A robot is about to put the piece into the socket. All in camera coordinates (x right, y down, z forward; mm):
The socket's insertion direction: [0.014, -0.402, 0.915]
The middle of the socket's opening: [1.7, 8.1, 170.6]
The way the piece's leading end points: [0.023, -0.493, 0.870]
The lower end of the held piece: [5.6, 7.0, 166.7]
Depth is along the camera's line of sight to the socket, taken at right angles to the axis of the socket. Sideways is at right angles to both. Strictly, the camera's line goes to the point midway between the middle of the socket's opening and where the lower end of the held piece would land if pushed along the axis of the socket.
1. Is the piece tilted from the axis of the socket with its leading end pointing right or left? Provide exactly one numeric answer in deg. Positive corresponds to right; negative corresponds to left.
1
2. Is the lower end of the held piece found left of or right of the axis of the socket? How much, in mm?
4.0 mm right
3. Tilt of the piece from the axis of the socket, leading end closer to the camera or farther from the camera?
closer
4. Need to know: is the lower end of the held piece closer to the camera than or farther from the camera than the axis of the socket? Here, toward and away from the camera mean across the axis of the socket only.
closer
